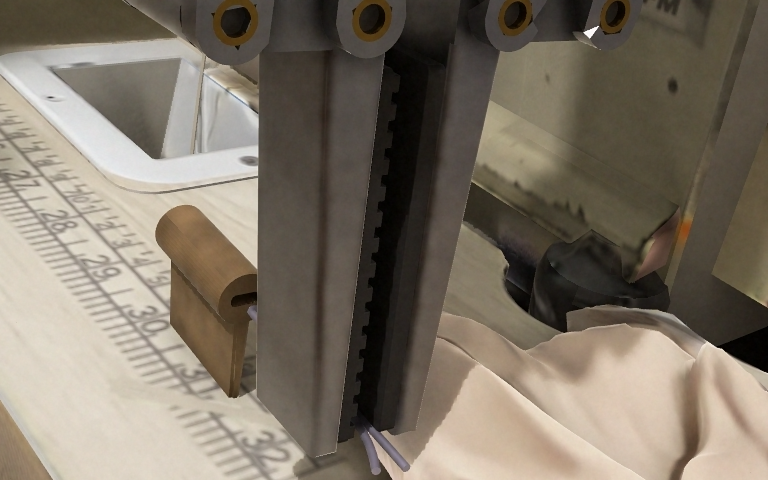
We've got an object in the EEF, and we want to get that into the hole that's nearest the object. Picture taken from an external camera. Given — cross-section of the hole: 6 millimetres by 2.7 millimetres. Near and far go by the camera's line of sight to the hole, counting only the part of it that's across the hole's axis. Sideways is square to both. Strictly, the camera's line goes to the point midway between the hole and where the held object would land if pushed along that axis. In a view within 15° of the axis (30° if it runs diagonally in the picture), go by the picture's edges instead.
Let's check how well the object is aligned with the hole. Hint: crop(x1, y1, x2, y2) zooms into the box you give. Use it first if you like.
crop(190, 250, 290, 350)
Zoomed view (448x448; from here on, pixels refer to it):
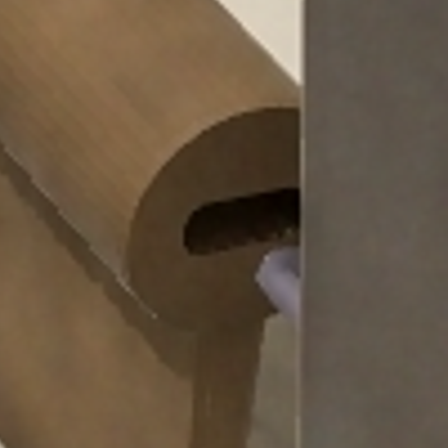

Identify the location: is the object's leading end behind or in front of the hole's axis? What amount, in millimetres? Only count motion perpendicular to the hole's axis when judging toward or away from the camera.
2 mm in front

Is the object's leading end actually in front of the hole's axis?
Yes

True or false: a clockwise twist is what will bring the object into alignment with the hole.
False

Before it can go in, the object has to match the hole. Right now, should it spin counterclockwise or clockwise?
counterclockwise

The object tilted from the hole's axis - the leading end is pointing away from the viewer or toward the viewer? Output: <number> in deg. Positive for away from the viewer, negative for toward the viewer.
-1

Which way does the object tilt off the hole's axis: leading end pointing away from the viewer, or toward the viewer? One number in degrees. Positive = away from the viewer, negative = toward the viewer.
-1

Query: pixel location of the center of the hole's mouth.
(245, 221)

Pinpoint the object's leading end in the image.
(288, 254)

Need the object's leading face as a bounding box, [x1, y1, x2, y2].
[242, 237, 333, 272]

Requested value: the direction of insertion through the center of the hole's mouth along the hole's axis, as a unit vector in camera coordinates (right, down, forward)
[-0.55, -0.46, 0.70]

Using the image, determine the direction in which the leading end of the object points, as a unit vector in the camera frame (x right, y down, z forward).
[-0.55, -0.47, 0.69]

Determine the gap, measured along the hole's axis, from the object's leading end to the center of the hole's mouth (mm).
5

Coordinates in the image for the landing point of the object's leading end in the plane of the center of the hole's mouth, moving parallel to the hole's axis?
(231, 192)

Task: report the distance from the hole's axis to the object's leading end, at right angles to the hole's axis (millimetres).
2
